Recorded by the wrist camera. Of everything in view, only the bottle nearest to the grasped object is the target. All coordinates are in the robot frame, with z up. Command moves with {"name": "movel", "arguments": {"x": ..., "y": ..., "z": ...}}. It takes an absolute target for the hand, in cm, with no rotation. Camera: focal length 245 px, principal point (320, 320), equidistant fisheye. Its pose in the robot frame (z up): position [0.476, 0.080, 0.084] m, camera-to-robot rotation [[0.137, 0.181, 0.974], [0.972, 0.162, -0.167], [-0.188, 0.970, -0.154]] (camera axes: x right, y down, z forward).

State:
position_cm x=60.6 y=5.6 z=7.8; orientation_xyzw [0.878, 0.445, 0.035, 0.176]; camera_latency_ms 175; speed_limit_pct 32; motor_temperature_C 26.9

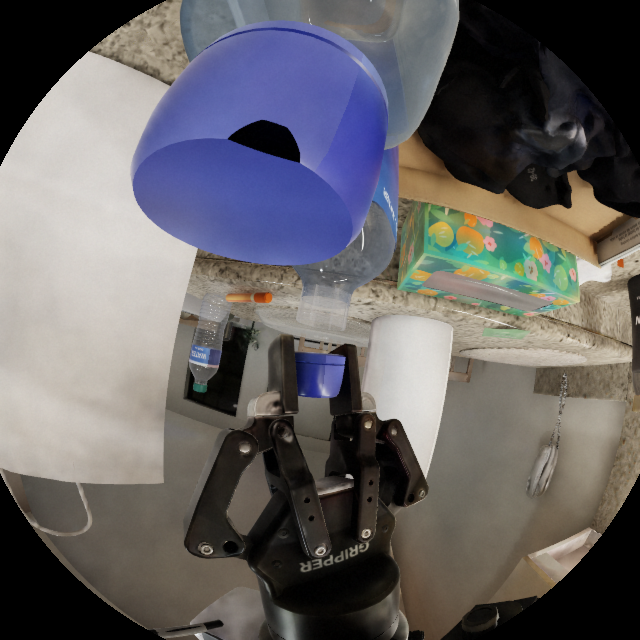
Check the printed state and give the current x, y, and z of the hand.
x=60.6 y=5.6 z=7.8

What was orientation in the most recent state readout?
[0.878, 0.445, 0.035, 0.176]

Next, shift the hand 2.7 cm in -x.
{"name": "movel", "arguments": {"x": 57.9, "y": 5.6, "z": 7.8}}
